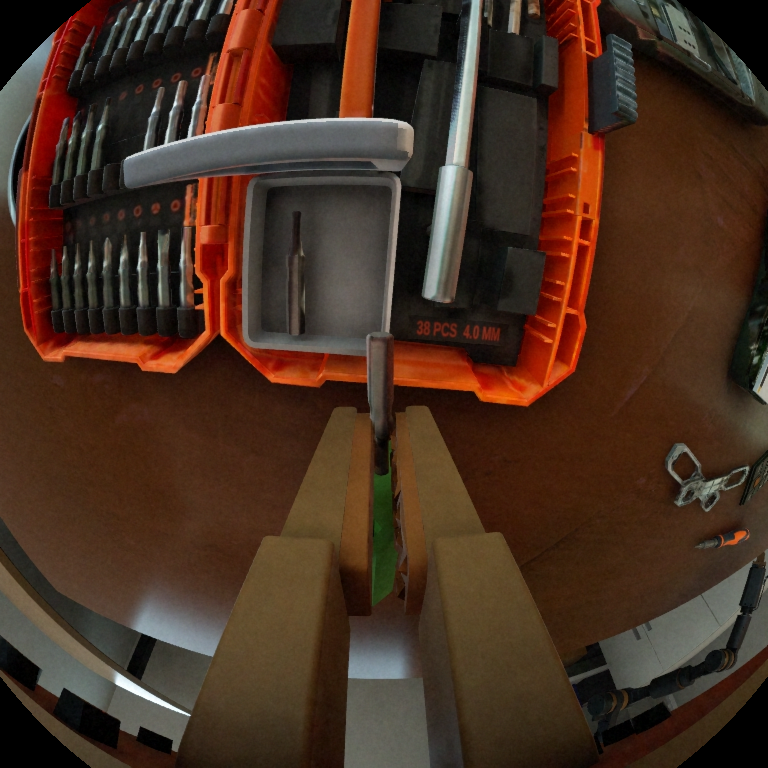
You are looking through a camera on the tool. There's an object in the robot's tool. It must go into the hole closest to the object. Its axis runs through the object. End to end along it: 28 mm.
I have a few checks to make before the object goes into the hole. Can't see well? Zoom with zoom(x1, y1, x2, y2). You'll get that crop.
zoom(210, 290, 490, 570)
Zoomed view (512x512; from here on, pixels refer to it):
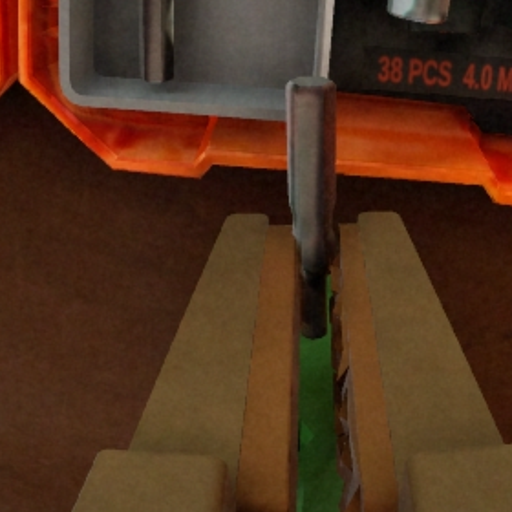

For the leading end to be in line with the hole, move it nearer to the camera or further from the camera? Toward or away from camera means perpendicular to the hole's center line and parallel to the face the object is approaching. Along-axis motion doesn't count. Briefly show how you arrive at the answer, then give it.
Leading end at (314, 333), hole at (288, 434)
Gap along the axis ≈ 12.7 mm
Pushed straight in, it lands at (308, 413)
Its miss has a component of 22.9 px further from the camera
Scale that way ≈ 6.01 px/mm
Offset = 22.9 / 6.01 = 3.8 mm
Answer: nearer

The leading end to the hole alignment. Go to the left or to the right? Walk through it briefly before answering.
Leading end at (314, 333), hole at (288, 434)
Gap along the axis ≈ 12.7 mm
Pushed straight in, it lands at (308, 413)
Its miss has a component of 18.6 px to the right
Scale that way ≈ 8.42 px/mm
Offset = 18.6 / 8.42 = 2.2 mm
Answer: left

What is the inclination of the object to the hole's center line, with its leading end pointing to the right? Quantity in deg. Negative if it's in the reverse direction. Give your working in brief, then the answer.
Leading end at (314, 333)
20 mm back along its center line: (311, 163)
If it were straight, that would be at (326, 164)
The difference has a component of 14.4 px to the left
At about 10.7 px/mm, that's 14.4 / 10.7 = 1.3 mm
Its back end leans asin(1.3 / 20) = 4° that way, so its leading end points to the right
Answer: 4

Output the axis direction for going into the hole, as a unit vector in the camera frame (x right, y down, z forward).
[-0.06, 0.92, 0.40]

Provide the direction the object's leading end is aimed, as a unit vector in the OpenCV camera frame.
[0.01, 0.92, 0.39]
